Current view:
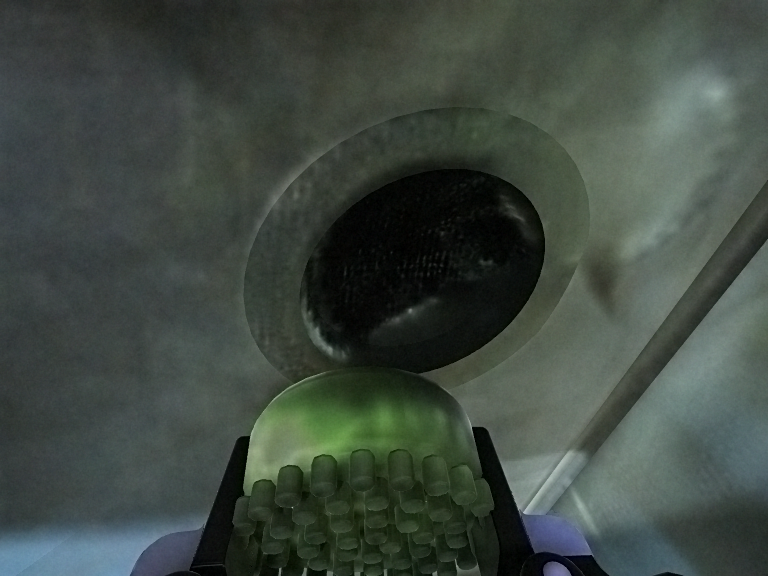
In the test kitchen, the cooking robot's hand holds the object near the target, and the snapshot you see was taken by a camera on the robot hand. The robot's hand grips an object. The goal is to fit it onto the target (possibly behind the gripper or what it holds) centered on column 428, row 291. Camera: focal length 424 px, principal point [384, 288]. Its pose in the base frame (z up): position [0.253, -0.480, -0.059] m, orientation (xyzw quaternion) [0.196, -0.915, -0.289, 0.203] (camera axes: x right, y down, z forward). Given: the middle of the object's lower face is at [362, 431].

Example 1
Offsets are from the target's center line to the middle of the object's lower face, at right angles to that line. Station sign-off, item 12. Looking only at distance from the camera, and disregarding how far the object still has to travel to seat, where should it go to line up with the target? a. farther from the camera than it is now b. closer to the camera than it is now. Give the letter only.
b

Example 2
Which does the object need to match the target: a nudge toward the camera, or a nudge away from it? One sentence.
It needs a nudge toward the camera.

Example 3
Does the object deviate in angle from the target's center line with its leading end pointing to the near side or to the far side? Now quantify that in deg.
Far side, 4 degrees

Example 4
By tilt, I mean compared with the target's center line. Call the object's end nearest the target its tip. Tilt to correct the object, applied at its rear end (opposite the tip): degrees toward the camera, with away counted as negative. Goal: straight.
-4°

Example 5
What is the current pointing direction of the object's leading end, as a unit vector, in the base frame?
[-0.17, -0.07, -0.98]

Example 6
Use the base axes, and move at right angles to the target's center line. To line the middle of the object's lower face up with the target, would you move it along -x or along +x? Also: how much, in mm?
-x, 14.9 mm

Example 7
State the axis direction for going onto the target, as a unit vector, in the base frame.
[0.00, 0.00, -1.00]

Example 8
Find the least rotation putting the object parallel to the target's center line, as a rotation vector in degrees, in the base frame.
[4, -10, 0]

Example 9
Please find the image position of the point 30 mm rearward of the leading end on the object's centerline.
[366, 541]

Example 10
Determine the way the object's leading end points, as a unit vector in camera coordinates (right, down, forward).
[-0.08, -0.60, 0.79]

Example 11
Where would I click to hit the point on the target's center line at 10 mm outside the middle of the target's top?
[439, 311]

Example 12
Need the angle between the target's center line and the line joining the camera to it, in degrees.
44 degrees

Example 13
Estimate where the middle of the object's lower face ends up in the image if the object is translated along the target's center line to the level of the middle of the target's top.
[343, 355]
